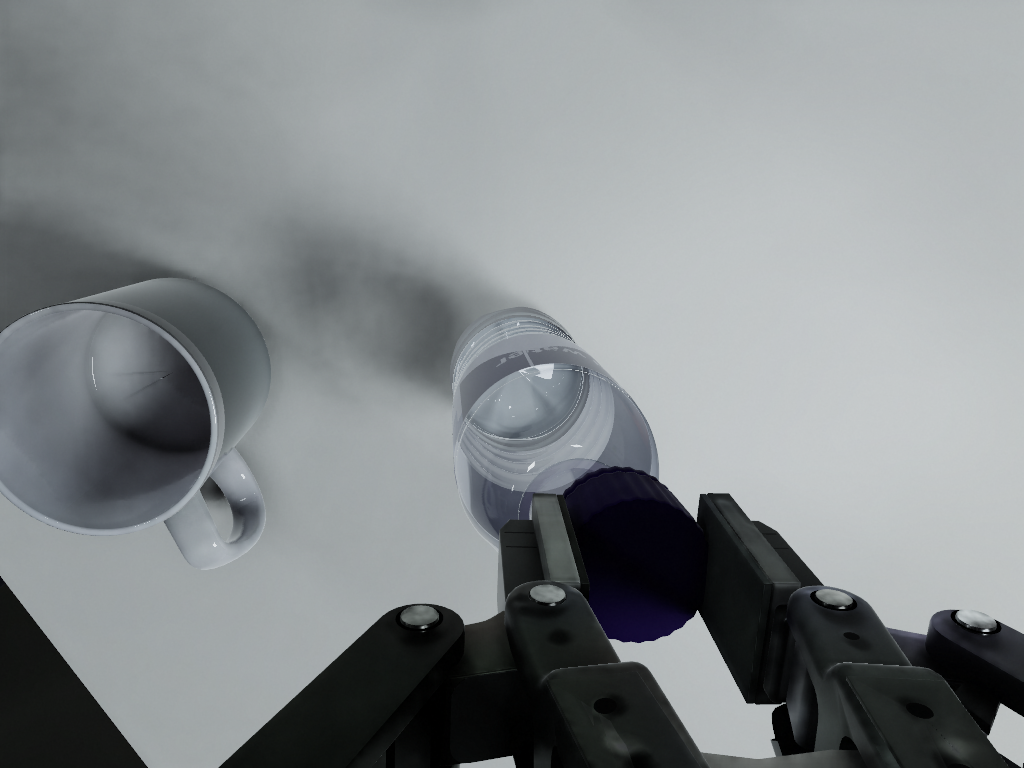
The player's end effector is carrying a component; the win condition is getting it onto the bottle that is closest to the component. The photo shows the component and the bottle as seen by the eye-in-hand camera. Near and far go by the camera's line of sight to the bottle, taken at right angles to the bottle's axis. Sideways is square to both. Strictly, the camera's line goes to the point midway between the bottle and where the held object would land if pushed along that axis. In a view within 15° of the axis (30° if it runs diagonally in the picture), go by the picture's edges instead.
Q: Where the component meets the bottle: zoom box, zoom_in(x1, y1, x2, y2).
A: zoom_in(400, 340, 750, 690)
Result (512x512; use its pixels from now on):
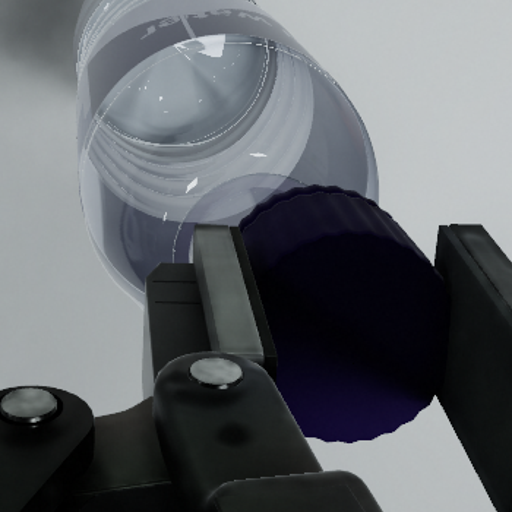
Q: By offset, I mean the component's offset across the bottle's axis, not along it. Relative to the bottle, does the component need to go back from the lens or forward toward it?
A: Back from the lens, 7 mm.
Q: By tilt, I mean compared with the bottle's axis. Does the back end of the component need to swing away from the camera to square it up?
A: Yes
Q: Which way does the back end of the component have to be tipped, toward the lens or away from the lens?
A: Away from the lens
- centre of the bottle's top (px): (260, 258)
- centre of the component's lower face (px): (314, 278)
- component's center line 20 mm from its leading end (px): (341, 326)
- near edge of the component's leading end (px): (273, 192)
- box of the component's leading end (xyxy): [216, 182, 411, 372]
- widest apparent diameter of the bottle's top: 177 px
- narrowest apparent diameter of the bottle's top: 162 px
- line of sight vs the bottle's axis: 24 degrees
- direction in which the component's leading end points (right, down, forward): [-0.06, -0.15, 0.99]
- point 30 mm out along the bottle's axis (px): (291, 331)
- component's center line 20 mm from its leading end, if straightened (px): (345, 336)
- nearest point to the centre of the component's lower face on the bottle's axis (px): (292, 333)
